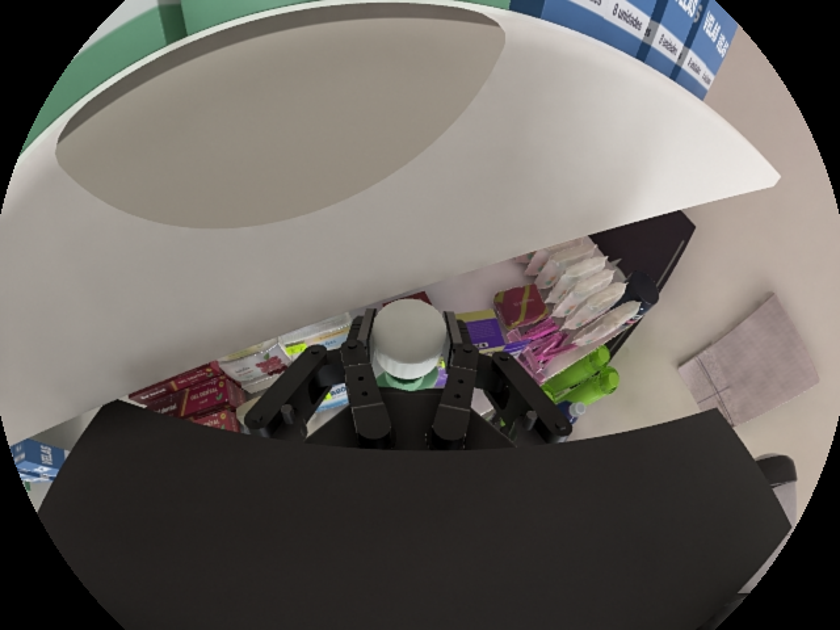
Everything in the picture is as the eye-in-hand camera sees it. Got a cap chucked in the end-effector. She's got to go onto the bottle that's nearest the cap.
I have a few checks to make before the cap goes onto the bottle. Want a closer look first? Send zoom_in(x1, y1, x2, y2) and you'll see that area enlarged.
zoom_in(330, 290, 490, 450)
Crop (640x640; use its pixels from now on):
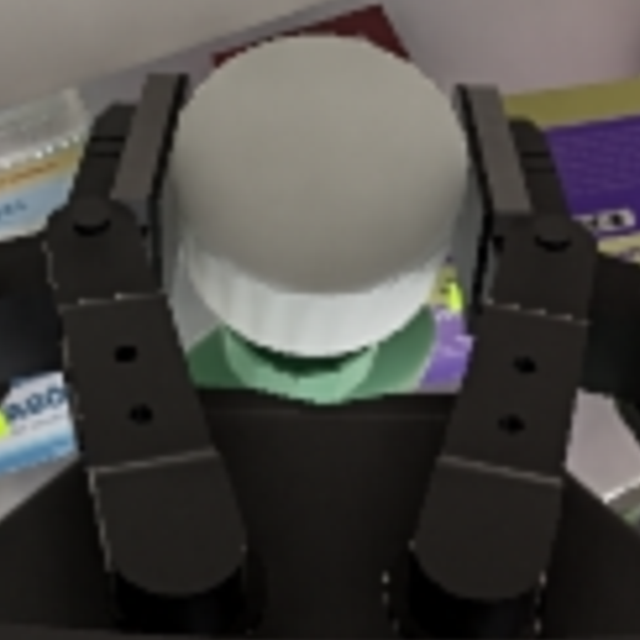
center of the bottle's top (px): (304, 298)
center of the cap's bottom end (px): (313, 234)
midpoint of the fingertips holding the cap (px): (319, 145)
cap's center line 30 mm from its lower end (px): (322, 167)
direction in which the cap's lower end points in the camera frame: [-0.08, 0.42, 0.90]
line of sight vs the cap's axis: 18.4 deg
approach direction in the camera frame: [-0.08, 0.48, 0.87]

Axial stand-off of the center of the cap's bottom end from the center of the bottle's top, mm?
Hard to tell from this far: about 47 to 75 mm. A closer look would settle it.
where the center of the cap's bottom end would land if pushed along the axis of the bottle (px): (301, 352)

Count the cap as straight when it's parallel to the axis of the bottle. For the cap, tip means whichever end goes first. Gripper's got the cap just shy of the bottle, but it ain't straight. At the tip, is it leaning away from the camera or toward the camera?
Away

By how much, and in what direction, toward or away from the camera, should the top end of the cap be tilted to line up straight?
3.9° away from the camera

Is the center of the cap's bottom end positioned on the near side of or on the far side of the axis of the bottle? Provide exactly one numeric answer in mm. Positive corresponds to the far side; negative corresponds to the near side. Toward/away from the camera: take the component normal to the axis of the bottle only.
-12.5

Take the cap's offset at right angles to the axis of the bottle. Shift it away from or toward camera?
Away
